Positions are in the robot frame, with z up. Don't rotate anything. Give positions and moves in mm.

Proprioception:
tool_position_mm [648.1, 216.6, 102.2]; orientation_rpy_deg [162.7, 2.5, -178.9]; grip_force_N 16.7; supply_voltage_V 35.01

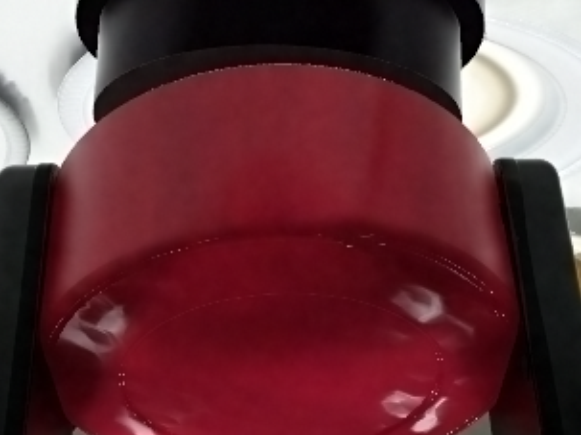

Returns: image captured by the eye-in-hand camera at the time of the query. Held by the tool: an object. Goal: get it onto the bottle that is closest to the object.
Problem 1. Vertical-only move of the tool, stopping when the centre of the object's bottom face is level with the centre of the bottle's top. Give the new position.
[648.1, 216.6, 91.2]
